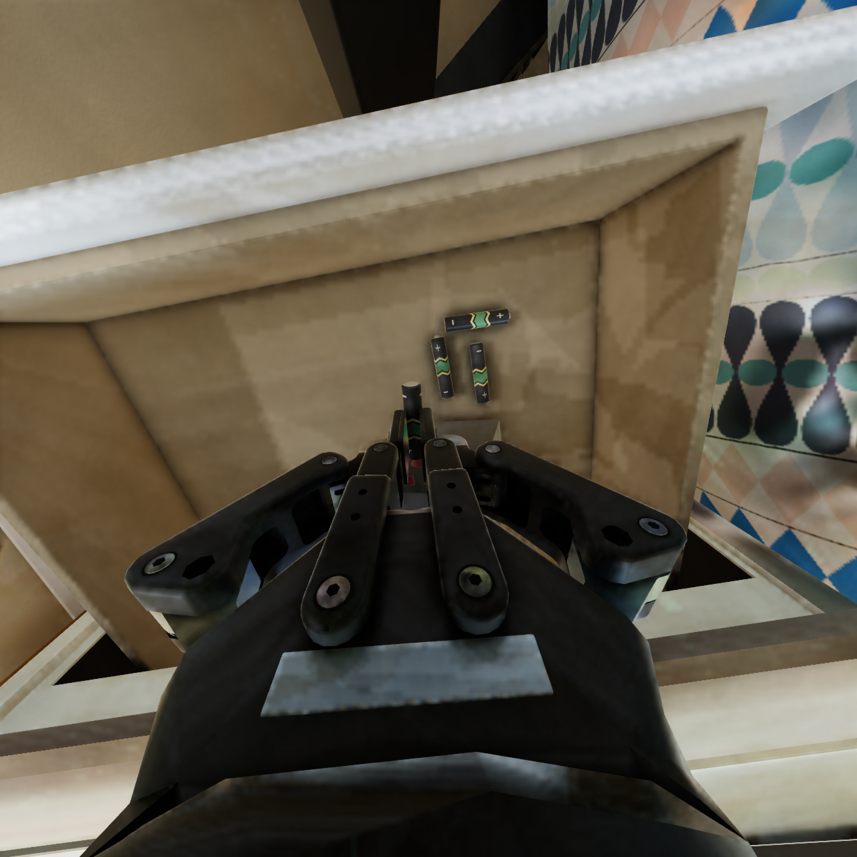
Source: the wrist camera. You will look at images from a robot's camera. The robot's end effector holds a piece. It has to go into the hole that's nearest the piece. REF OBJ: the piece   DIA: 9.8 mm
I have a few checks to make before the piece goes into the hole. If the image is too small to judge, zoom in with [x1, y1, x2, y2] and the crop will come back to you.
[360, 390, 460, 490]
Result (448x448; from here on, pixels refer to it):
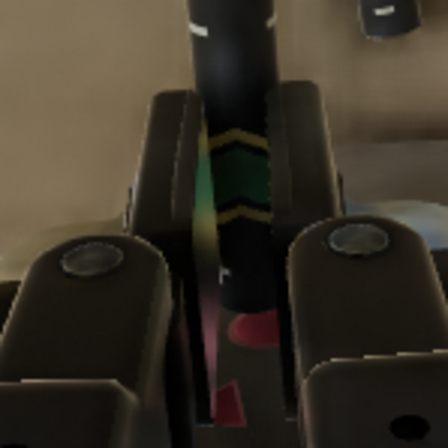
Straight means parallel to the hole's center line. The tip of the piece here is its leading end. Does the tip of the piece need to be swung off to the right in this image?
Yes.
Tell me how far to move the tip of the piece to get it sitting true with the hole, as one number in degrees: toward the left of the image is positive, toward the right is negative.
-7°
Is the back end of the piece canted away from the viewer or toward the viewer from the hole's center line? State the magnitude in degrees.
8 degrees toward
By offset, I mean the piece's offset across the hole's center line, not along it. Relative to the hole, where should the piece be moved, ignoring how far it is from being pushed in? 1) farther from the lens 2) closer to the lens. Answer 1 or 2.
2
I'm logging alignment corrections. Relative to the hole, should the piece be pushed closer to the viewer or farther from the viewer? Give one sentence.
It should be pushed closer to the viewer.
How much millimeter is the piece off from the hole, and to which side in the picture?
2.1 mm to the left
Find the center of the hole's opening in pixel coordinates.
(276, 322)
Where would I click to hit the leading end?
(255, 304)
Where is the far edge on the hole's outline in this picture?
(272, 304)
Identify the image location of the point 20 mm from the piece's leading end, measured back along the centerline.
(243, 164)
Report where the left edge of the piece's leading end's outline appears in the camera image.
(221, 308)
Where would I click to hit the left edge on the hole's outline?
(234, 332)
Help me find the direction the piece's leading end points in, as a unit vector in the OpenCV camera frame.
[0.05, 0.88, 0.47]
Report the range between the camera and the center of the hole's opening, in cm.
15.7 cm
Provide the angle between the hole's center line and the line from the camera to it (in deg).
63
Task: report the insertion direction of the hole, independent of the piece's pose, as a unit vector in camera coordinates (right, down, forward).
[0.18, 0.92, 0.35]
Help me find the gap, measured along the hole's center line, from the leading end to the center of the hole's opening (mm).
2.2
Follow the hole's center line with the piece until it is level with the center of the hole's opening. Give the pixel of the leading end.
(258, 319)
